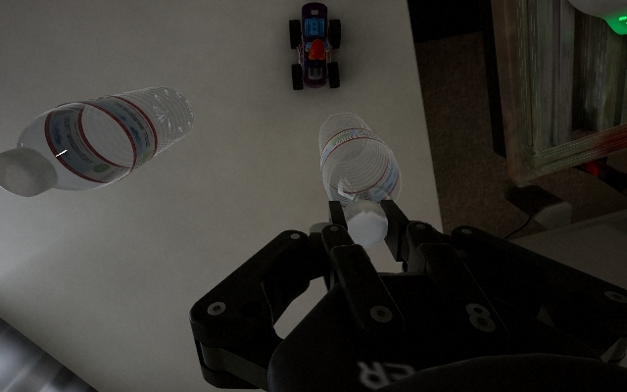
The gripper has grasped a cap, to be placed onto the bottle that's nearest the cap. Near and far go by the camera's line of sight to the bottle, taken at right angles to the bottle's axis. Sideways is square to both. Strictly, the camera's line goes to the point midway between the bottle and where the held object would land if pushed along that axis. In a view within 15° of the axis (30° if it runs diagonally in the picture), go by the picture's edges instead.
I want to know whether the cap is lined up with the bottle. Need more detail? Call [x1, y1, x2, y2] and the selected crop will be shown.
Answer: [310, 160, 420, 270]
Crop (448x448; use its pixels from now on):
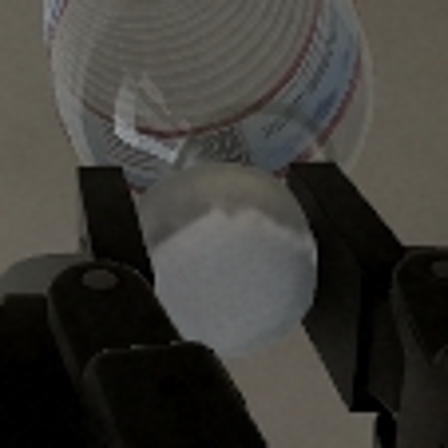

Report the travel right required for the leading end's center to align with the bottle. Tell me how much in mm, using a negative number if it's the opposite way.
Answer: 9.8

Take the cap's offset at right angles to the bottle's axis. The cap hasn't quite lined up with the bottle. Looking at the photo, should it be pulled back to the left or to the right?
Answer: It should be pulled back to the right.

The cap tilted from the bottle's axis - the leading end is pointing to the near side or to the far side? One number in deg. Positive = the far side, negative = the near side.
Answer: -1
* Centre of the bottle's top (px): [267, 209]
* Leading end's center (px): [211, 242]
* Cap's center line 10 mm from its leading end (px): [224, 281]
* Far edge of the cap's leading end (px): [238, 312]
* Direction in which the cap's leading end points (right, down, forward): [-0.03, -0.47, 0.88]
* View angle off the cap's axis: 35°
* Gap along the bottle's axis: 8.3 mm
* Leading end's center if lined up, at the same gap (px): [279, 237]
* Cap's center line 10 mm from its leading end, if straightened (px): [223, 280]
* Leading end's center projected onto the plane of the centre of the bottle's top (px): [201, 214]
